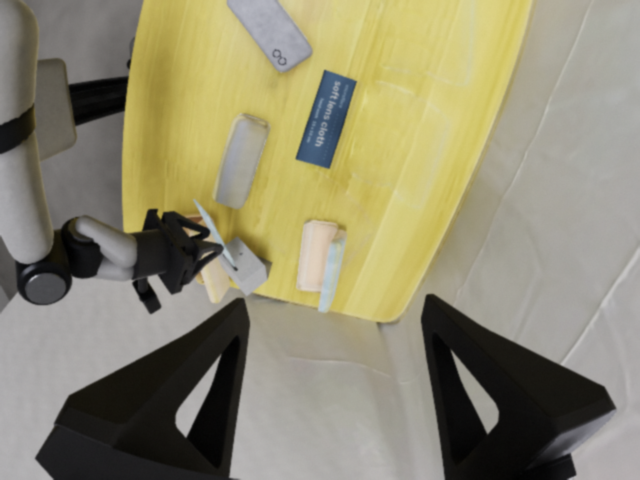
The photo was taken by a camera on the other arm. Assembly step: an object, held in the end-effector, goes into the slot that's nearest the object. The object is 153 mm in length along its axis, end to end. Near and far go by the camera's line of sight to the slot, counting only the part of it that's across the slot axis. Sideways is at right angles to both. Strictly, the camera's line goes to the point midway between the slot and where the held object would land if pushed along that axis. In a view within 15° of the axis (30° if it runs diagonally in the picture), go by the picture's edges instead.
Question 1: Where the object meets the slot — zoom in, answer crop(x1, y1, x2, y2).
crop(180, 190, 280, 290)
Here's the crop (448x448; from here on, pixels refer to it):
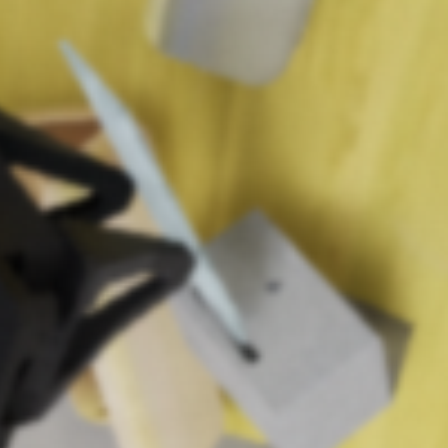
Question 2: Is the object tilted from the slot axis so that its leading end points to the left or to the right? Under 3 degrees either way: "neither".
Right
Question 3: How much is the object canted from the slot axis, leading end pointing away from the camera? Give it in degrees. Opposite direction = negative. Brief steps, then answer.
Leading end at [214, 304]
50 mm back along its center line: [180, 243]
If it were straight, that would be at [189, 233]
The difference has a component of 6.0 px nearer to the camera
At about 2.37 px/mm, that's 6.0 / 2.37 = 2.5 mm
Its rear end leans asin(2.5 / 50) = 3° that way, so its leading end points further from the camera
=> 3
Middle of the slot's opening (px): [223, 323]
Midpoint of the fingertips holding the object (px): [162, 228]
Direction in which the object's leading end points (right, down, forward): [-0.03, 0.47, 0.88]
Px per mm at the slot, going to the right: 2.6
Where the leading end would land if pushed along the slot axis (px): [220, 321]
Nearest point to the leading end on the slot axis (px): [217, 307]
